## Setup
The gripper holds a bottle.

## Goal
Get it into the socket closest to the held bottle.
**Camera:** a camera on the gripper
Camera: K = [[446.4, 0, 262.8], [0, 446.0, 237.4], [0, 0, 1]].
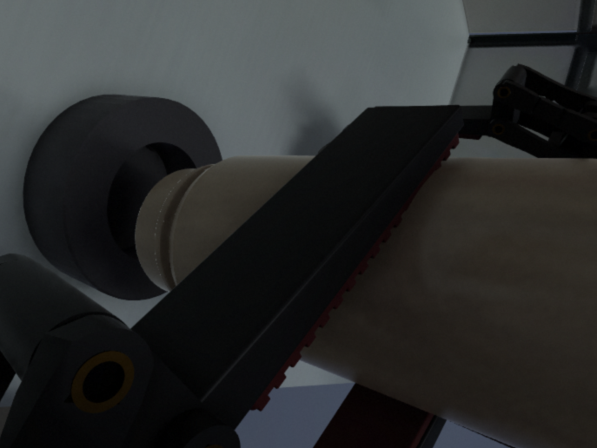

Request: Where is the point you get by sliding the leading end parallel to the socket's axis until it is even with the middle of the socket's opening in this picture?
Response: [129, 213]
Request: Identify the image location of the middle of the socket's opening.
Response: [159, 203]
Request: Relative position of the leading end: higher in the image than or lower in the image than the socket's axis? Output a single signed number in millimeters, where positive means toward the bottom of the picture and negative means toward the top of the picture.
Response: 8
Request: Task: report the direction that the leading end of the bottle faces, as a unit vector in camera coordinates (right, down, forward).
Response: [-0.73, -0.13, 0.68]
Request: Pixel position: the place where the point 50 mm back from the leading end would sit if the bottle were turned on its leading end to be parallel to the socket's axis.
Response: [303, 266]
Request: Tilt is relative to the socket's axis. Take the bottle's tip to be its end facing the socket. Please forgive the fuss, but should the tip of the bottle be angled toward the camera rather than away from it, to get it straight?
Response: Yes
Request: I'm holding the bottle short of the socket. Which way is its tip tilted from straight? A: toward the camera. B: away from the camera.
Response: B
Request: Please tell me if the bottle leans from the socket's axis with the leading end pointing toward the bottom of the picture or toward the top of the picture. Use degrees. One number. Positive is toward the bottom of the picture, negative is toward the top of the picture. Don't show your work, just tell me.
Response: 4
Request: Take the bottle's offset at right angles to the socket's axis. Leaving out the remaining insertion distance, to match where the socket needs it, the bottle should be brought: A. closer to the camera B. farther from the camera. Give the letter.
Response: B
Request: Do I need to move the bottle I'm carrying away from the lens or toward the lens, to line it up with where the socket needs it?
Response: I need to move it away from the lens.
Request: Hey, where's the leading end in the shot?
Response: [190, 231]
